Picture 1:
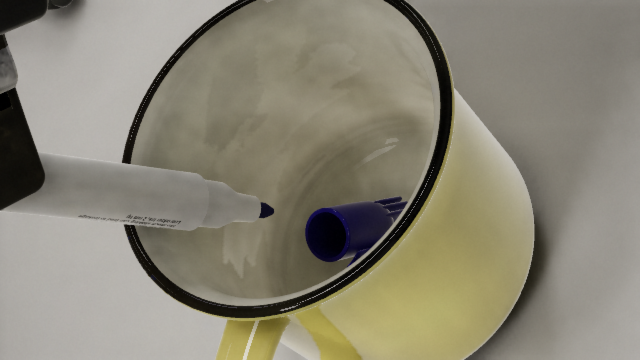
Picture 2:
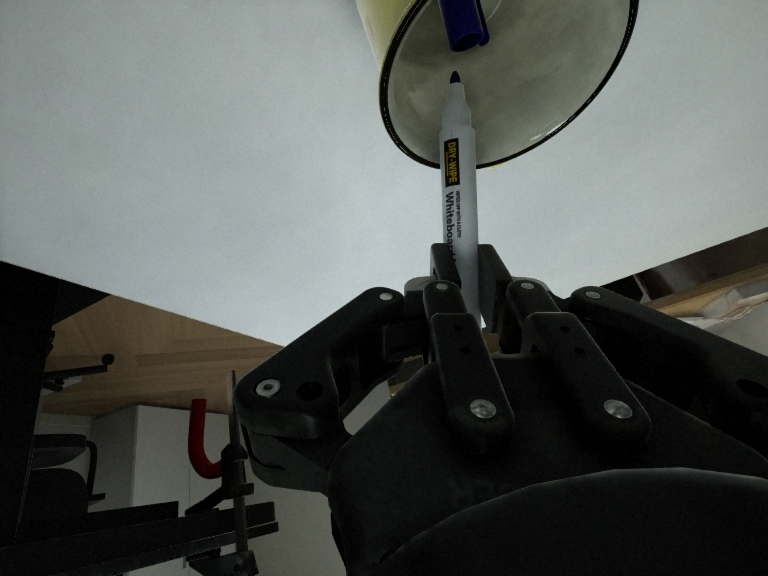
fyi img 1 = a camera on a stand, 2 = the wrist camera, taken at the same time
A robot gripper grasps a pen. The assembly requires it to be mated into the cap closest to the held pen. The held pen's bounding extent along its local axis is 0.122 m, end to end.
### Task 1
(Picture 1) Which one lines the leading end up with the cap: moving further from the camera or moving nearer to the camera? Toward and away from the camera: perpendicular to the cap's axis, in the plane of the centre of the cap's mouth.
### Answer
Nearer
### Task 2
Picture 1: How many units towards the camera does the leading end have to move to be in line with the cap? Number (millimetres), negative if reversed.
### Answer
6.9
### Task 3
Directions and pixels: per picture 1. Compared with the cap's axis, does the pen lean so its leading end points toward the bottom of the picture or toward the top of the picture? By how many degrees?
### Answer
13.4 degrees down
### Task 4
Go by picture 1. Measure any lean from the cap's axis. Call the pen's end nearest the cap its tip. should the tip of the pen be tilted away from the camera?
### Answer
yes
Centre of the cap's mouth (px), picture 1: (326, 235)
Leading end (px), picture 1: (273, 211)
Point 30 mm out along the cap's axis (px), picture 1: (262, 249)
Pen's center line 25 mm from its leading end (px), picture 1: (201, 203)
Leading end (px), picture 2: (454, 71)
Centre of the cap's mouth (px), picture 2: (466, 42)
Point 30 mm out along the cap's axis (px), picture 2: (483, 107)
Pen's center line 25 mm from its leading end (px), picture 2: (456, 125)
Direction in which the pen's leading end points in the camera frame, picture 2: [-0.02, -1.00, 0.09]
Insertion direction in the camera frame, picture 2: [-0.26, -0.96, -0.05]
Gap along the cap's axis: 13.3 mm
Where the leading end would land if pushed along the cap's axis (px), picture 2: (447, 41)
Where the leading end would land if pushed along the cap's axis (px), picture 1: (301, 206)
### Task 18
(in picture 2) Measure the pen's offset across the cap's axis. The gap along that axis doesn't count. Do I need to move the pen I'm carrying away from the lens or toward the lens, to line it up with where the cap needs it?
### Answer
I need to move it away from the lens.
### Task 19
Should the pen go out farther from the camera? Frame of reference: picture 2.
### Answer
Yes
